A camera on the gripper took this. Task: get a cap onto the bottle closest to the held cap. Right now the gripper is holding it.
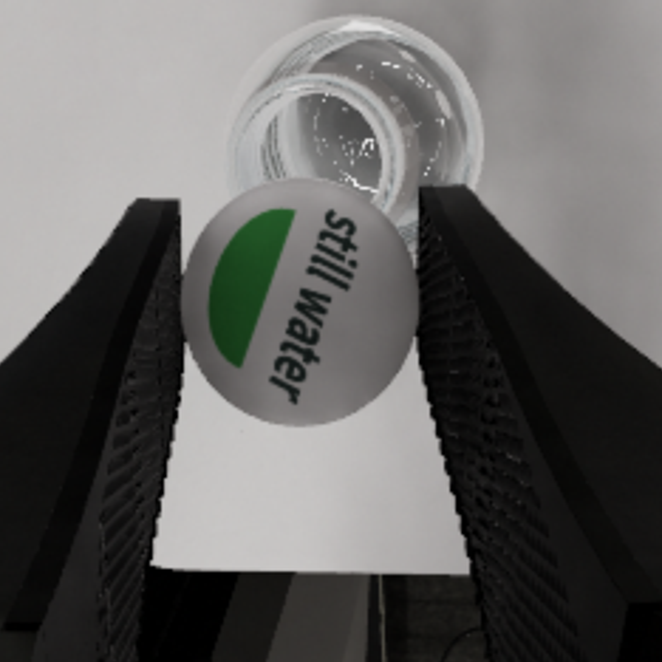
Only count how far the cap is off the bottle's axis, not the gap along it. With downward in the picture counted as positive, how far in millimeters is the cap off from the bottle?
+17.0 mm

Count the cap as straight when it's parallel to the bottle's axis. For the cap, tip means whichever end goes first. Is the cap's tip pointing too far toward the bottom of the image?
Yes
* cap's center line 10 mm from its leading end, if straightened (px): (288, 306)
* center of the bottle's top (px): (308, 164)
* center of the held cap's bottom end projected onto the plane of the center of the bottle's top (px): (306, 280)
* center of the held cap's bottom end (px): (300, 289)
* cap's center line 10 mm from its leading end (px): (300, 298)
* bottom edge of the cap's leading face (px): (300, 408)

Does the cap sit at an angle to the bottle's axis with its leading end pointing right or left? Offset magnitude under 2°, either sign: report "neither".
left

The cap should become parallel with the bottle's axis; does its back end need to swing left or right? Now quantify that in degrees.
8° left

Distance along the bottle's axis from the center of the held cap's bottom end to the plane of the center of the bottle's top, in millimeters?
Unclear when looking along the axis: probably 0 to 12 mm. A look from the side would help.
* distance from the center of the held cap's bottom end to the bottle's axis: 17.0 mm
